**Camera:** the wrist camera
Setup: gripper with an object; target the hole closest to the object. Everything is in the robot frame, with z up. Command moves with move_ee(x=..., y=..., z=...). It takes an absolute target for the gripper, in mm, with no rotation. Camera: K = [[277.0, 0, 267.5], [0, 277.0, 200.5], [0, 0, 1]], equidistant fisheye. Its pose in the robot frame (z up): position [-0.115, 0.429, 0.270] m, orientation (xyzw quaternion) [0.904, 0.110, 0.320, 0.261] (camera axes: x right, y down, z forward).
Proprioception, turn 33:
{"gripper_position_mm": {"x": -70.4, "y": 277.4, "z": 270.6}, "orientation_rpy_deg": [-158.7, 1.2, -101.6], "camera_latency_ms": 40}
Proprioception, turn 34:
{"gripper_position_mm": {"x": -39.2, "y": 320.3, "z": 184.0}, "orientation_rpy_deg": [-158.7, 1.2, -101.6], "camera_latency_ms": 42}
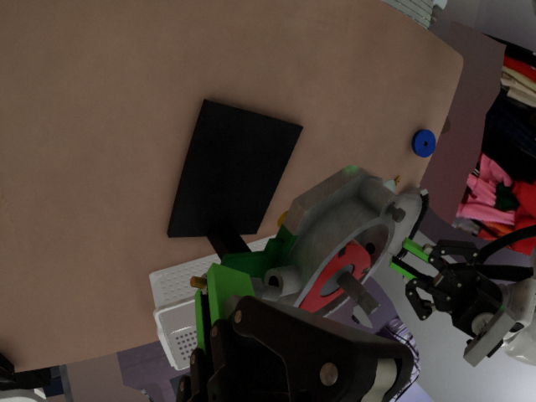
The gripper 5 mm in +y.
move_ee(x=-39.2, y=325.3, z=184.0)

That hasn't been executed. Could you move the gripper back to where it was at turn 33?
move_ee(x=-70.4, y=277.4, z=270.6)

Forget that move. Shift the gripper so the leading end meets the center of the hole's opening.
move_ee(x=-34.7, y=320.3, z=175.1)

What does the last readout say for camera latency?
42 ms
